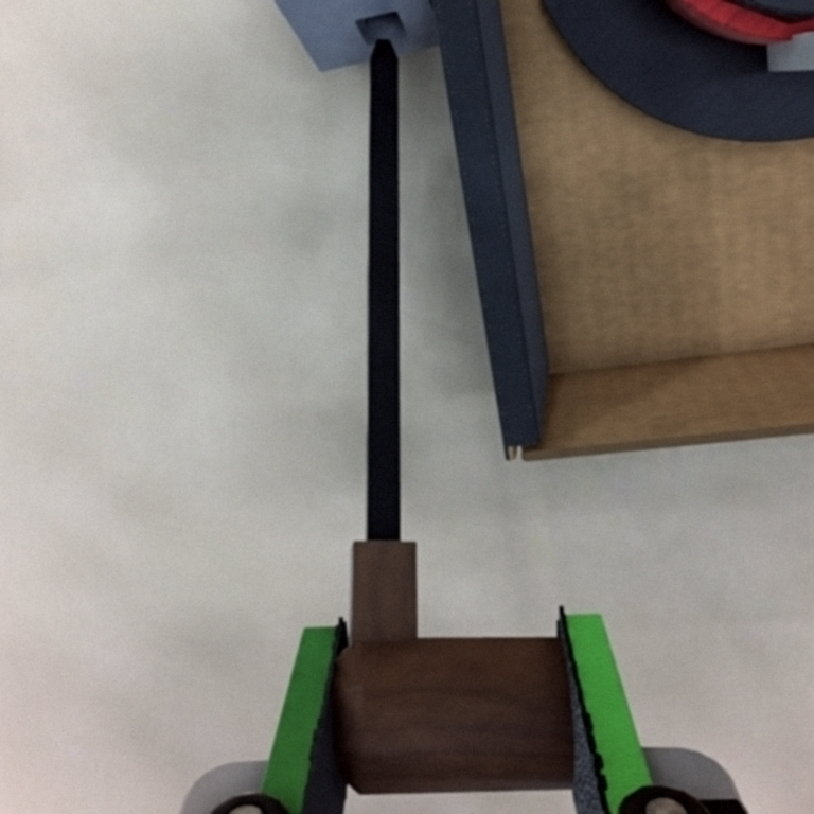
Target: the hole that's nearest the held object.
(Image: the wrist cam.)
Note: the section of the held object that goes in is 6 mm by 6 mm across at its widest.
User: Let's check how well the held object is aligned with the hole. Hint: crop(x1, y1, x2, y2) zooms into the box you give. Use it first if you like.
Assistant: crop(300, 0, 510, 210)
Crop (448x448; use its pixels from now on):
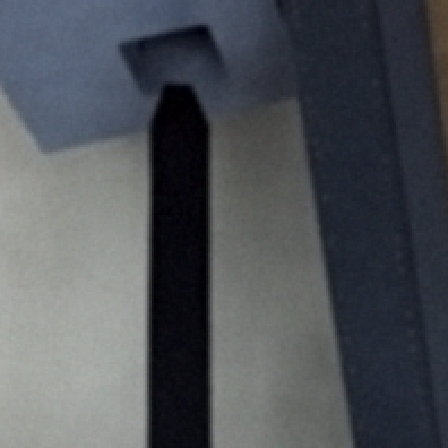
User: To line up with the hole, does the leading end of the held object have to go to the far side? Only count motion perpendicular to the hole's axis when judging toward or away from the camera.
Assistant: no
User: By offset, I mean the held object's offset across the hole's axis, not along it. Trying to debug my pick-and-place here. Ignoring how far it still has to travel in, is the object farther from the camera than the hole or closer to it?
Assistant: Farther
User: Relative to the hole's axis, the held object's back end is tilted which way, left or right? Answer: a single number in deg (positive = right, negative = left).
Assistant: -4
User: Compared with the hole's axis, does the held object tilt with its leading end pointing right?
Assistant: yes
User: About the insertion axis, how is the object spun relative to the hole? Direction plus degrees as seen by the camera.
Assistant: CW 21°
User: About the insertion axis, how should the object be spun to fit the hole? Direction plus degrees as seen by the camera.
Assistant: CCW 21°
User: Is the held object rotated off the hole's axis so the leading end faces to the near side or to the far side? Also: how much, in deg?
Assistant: far side, 6 degrees
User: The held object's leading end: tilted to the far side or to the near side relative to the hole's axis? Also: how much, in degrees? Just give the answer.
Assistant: far side, 6 degrees
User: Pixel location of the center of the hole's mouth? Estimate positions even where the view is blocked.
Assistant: [174, 61]
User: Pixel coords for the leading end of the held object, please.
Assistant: [177, 91]
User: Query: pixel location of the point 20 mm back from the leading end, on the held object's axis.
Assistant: [177, 265]
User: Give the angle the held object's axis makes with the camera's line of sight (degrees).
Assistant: 51 degrees
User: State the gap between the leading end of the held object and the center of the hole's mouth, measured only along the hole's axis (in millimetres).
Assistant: 1.6 mm
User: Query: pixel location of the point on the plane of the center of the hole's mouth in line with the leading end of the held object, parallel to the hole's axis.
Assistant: [176, 76]
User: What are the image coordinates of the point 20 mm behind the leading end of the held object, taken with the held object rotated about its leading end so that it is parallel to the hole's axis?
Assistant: [191, 276]
